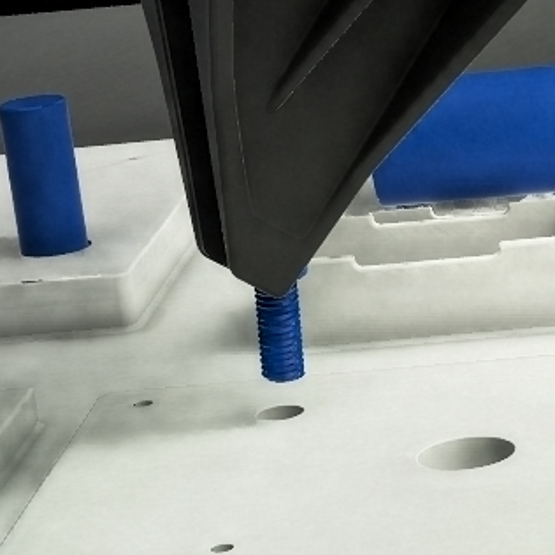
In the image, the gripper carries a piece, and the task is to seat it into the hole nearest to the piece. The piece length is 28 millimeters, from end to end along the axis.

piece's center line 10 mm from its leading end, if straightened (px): (276, 323)
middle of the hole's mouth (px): (280, 412)
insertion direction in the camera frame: [0.11, 0.96, 0.24]
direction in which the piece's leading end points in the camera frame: [0.05, 0.94, 0.34]
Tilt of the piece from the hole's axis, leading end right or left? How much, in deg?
2.5° left
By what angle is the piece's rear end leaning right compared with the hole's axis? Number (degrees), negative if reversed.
2.5
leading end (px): (283, 374)
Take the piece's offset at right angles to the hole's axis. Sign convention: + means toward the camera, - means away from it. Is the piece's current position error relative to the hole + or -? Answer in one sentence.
The error is +.
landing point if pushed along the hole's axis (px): (289, 419)
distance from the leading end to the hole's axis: 5 mm
